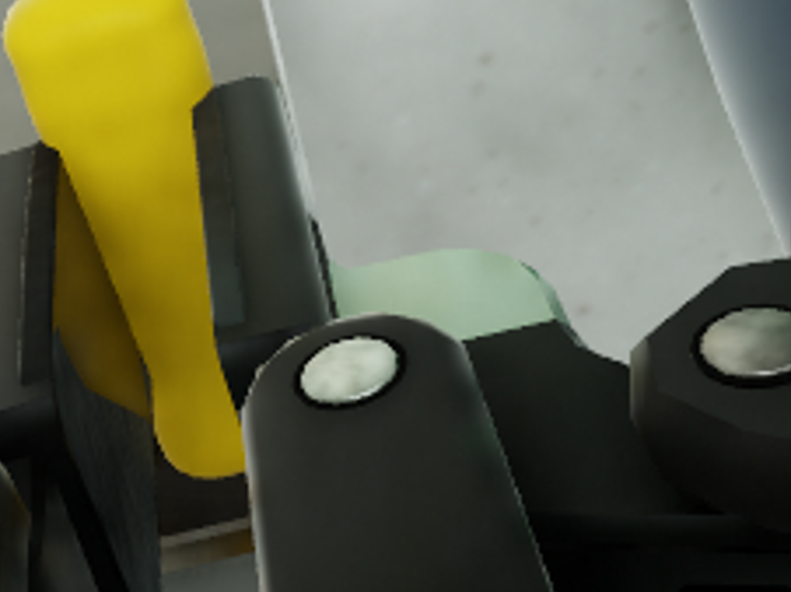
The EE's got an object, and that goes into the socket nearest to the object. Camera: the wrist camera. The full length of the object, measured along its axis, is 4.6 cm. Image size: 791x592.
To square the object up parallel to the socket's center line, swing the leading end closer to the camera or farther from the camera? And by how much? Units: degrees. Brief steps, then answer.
If it were straight, the object would be seen about 45° from end-on
It's seen about 51° from end-on
Its rear end leans 51 - 45 = 6° farther from the camera, so its leading end points closer to the camera
=> Farther, 6°
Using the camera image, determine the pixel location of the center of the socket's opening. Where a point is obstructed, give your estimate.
(198, 478)
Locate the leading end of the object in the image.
(248, 450)
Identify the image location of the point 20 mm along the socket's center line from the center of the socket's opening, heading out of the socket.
(134, 309)
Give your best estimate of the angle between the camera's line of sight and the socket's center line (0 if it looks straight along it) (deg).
45°
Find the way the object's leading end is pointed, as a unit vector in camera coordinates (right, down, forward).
[0.28, 0.82, 0.50]
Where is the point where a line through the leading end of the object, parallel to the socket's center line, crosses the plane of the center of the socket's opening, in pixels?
(252, 460)
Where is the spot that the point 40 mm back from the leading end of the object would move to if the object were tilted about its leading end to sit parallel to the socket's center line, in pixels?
(117, 70)
